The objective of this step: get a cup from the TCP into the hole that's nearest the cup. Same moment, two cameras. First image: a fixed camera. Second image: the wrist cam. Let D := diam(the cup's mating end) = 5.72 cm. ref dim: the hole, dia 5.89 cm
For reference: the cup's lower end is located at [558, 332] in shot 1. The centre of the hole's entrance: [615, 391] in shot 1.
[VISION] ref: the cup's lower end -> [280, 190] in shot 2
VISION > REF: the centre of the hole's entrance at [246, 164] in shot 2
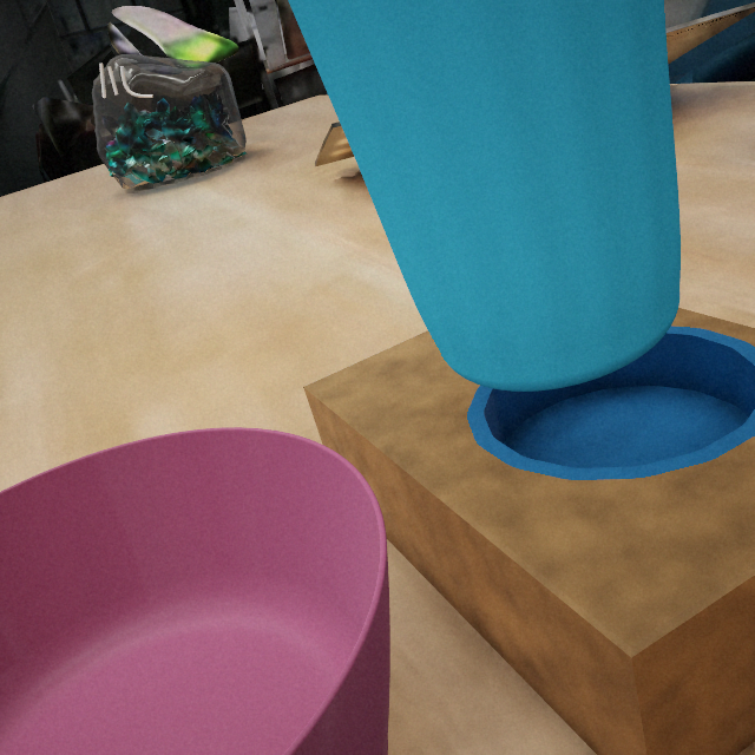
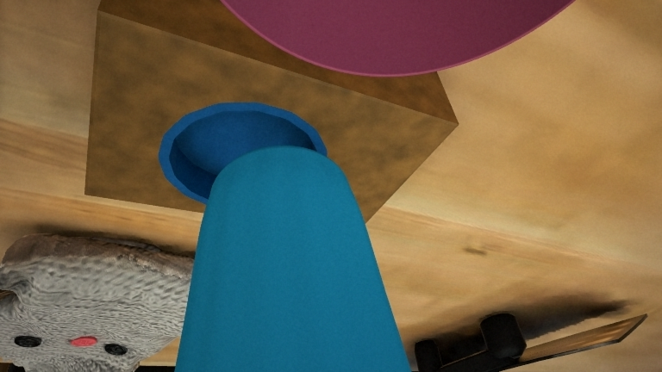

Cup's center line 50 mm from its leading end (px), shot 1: [506, 120]
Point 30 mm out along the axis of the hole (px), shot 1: [597, 266]
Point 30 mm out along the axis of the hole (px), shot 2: [245, 226]
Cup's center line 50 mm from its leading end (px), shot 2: [289, 304]
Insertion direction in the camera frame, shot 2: [-0.12, -0.79, 0.60]
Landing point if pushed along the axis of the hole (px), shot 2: [279, 166]
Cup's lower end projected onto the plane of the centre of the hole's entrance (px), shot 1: [566, 379]
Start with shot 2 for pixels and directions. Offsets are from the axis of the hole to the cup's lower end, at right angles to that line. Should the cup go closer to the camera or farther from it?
Closer
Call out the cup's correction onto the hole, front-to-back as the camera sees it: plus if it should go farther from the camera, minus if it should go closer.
-1.8 mm
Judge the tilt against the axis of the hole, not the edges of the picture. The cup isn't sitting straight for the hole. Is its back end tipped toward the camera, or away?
Toward
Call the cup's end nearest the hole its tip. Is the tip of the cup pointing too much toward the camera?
No
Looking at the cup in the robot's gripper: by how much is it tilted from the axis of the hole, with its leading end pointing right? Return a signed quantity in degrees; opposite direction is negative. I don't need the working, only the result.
0
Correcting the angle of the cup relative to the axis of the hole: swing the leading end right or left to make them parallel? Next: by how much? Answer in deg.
0°
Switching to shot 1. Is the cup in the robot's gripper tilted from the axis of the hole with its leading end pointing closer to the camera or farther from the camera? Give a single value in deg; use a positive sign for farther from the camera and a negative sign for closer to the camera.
4
